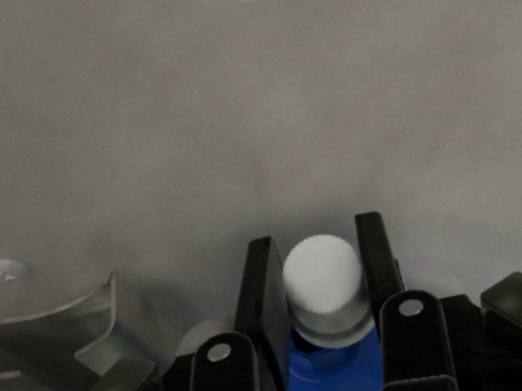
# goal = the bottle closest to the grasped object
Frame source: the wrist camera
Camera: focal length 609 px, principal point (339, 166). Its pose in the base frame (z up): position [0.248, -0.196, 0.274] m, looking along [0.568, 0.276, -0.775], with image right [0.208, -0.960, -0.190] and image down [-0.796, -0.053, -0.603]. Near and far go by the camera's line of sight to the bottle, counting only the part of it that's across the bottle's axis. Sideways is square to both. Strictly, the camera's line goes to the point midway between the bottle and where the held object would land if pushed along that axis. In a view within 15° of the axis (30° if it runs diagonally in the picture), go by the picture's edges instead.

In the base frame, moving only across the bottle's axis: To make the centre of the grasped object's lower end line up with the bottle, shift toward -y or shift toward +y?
+y
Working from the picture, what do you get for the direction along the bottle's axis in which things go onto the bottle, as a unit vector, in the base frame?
[0.00, 0.00, -1.00]
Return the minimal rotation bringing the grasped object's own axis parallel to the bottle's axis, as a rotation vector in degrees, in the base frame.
[-5, 8, 0]
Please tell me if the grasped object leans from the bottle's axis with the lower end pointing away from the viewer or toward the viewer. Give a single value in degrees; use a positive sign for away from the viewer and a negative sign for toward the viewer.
9
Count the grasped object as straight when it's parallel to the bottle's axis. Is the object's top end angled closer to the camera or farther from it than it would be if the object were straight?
It's angled closer to the camera.
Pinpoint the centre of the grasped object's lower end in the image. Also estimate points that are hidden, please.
(333, 300)
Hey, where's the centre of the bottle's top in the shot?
(312, 325)
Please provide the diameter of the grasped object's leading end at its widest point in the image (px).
94
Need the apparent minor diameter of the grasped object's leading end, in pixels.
91
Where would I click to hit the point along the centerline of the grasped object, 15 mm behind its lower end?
(325, 283)
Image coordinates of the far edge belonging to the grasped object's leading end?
(313, 261)
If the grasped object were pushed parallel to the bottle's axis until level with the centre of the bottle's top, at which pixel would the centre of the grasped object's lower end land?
(341, 318)
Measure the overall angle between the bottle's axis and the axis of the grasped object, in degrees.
9
